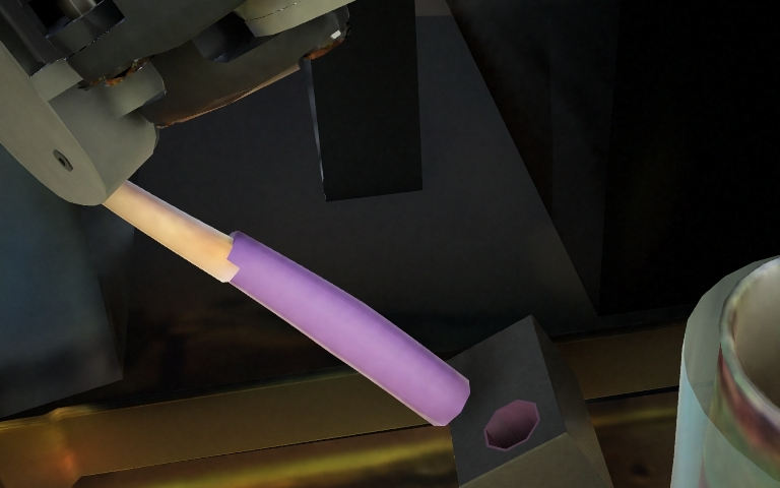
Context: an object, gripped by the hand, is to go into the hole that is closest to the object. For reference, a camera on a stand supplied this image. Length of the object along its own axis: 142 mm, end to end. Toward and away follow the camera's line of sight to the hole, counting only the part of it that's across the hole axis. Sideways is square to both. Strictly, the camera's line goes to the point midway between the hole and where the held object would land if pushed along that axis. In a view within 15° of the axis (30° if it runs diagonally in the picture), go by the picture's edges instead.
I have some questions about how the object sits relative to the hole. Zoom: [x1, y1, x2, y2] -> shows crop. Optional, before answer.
[330, 138, 680, 488]
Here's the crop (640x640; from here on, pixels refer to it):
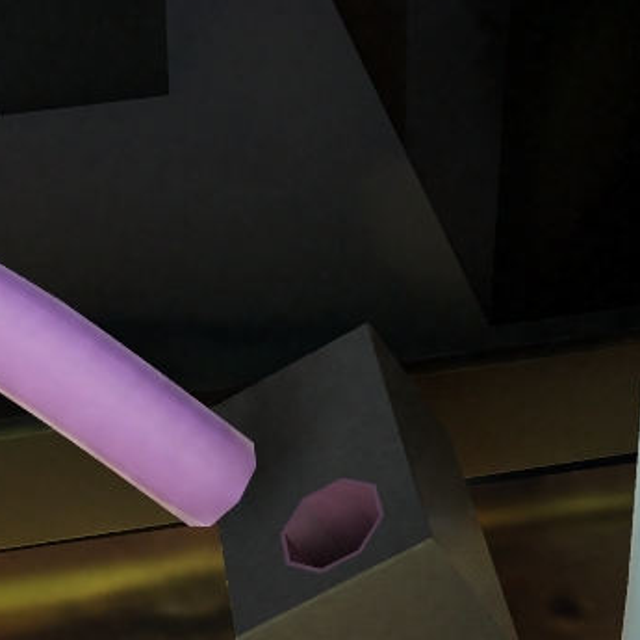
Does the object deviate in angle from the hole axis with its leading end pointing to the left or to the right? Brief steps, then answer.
Leading end at (221, 484)
30 mm back along its center line: (39, 349)
If it were straight, that would be at (88, 323)
The difference has a component of 55.8 px to the left
At about 8.5 px/mm, that's 55.8 / 8.5 = 6.6 mm
Its rear end leans asin(6.6 / 30) = 13° that way, so its leading end points to the right
=> right
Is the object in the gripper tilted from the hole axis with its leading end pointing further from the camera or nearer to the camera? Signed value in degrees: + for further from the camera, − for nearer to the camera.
-9
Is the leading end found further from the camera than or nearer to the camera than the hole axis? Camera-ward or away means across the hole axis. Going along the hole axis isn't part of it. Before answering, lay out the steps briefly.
Leading end at (221, 484), hole at (331, 524)
Gap along the axis ≈ 12.1 mm
Pushed straight in, it lands at (271, 544)
Its miss has a component of 23.3 px further from the camera
Scale that way ≈ 5.13 px/mm
Offset = 23.3 / 5.13 = 4.5 mm
=> further
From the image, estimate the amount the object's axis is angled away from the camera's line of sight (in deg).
63 deg
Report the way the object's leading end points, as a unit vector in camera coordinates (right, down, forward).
[0.74, 0.58, 0.32]
